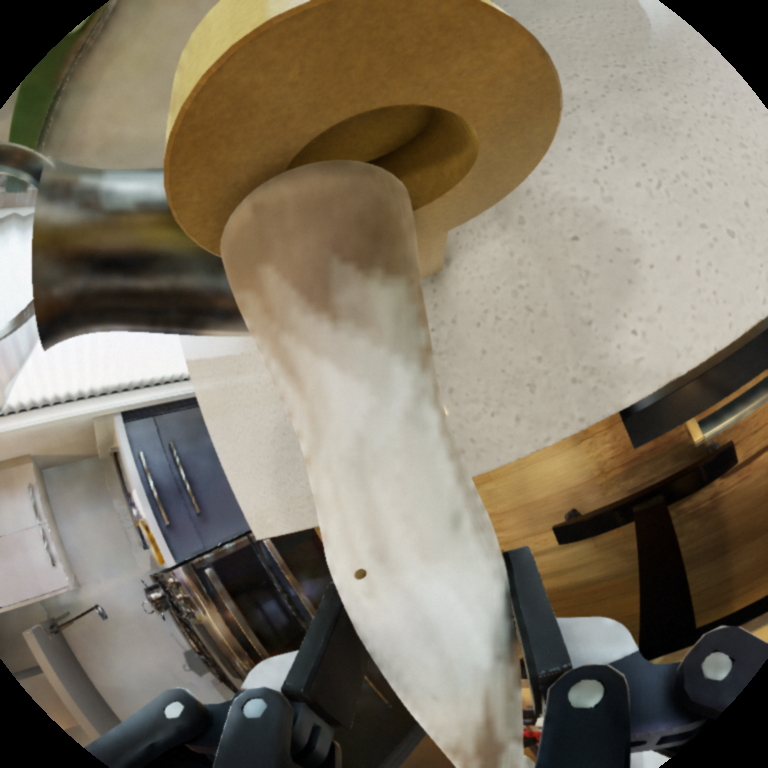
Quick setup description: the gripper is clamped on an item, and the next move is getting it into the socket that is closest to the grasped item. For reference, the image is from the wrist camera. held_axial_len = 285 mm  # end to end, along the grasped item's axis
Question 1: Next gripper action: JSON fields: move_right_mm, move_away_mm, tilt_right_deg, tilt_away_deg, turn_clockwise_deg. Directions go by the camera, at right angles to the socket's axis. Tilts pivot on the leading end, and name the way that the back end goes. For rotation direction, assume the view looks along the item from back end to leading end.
{"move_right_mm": 19.1, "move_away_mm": -1.8, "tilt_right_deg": 0, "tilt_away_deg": -2, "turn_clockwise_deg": 0}
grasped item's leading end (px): (308, 211)
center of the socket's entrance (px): (380, 178)
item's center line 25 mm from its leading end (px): (335, 302)
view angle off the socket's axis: 54°
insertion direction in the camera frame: [-0.29, -0.96, 0.03]
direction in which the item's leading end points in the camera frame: [-0.30, -0.95, 0.00]
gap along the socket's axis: 2 mm
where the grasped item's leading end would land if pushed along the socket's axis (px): (306, 206)
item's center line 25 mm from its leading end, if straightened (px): (333, 301)
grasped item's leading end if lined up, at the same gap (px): (382, 183)
